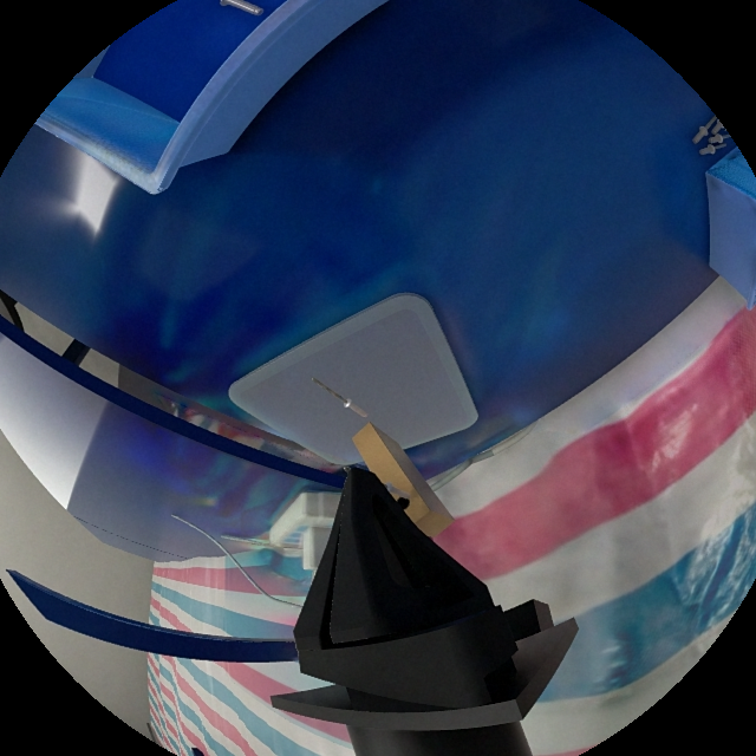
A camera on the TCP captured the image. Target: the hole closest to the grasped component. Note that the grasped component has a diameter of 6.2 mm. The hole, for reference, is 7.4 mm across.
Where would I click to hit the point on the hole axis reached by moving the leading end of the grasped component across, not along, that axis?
(401, 502)

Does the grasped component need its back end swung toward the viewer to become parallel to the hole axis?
yes

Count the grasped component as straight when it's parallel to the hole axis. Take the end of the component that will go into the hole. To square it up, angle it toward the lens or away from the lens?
Away from the lens

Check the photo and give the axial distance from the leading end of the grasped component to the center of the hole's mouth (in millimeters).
2.0

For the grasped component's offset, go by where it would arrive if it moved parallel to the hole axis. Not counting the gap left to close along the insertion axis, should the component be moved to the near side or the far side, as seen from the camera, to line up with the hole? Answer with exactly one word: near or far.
far

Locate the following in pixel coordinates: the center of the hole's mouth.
(402, 503)

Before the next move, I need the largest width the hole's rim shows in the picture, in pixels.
13

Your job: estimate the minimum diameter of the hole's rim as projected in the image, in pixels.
11

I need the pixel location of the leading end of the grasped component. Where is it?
(409, 497)
